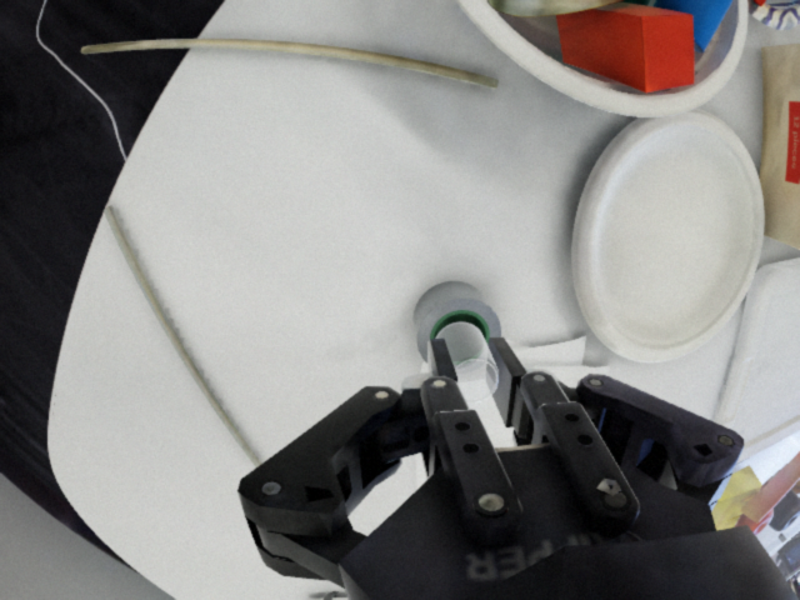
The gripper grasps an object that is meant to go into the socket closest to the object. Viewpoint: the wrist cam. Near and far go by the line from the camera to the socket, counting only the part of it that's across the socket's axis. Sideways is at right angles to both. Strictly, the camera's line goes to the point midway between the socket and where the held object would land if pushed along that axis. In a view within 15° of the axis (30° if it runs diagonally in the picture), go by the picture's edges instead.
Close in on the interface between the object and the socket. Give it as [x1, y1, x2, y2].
[380, 290, 520, 430]
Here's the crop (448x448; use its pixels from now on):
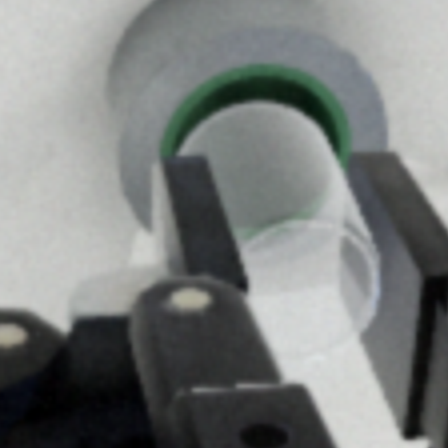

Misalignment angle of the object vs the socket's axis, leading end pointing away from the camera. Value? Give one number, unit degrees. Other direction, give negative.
5
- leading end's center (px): [254, 180]
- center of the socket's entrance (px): [256, 154]
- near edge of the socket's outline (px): [227, 83]
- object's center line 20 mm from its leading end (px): [279, 241]
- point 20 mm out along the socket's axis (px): [283, 220]
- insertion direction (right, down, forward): [-0.05, -0.36, 0.93]
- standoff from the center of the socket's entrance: 7.3 mm
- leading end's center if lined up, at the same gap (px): [265, 177]
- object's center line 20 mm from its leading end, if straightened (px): [281, 251]
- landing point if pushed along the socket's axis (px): [245, 157]
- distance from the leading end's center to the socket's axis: 1.8 mm
